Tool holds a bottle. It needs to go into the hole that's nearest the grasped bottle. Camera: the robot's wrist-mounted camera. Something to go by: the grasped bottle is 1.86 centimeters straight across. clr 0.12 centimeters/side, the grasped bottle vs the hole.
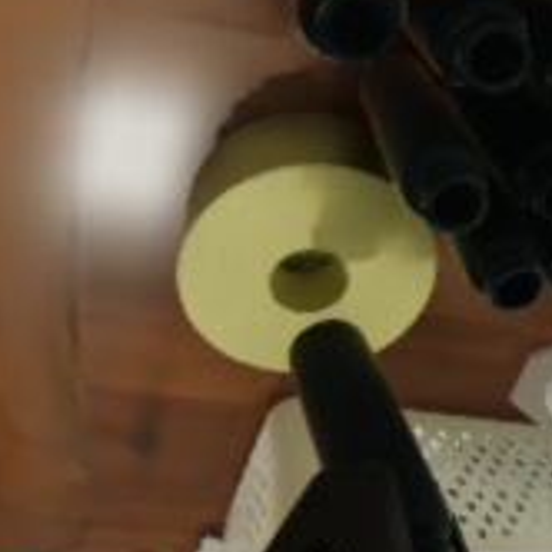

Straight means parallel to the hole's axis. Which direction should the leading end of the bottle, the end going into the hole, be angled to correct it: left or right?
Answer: right
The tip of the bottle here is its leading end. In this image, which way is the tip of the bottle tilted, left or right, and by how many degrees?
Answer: Left, 7.3 degrees
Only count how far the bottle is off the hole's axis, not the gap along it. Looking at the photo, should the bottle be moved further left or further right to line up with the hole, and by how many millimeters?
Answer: Further left, 1.9 mm
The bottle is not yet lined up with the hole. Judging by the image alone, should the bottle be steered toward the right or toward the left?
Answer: Toward the left
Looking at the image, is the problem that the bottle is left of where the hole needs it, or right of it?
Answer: It's right of it.
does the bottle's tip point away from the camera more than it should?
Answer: yes
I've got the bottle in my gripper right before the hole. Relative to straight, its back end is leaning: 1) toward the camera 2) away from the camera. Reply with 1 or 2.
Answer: 1
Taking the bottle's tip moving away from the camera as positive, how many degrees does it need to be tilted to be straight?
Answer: -8.1°
